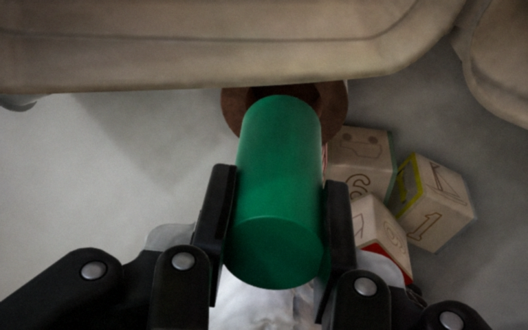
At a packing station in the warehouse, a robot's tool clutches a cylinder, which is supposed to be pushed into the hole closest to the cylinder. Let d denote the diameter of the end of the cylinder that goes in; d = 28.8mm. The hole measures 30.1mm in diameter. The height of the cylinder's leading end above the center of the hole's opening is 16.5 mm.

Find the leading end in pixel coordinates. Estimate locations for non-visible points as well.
(281,129)
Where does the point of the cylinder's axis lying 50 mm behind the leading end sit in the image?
(273,227)
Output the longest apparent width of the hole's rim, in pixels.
77 px
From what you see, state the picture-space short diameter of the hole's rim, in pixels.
66 px
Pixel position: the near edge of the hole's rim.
(287,71)
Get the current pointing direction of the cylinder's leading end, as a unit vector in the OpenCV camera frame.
[0.07, -0.61, 0.79]
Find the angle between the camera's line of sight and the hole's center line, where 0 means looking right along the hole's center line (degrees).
33 deg
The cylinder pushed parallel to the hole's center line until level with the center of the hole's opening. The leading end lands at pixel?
(284,104)
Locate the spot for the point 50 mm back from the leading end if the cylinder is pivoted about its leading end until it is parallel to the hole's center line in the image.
(269,230)
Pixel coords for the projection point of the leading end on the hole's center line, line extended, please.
(280,130)
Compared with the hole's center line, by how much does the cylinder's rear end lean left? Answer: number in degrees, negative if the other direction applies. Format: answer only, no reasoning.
-1
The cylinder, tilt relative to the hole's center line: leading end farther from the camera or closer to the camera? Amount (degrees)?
Farther, 2 deg
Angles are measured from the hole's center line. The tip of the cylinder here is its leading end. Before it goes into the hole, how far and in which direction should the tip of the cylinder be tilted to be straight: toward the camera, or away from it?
2° toward the camera
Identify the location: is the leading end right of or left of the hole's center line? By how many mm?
Right, 0.2 mm
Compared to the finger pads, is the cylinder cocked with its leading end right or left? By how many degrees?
Left, 1 deg
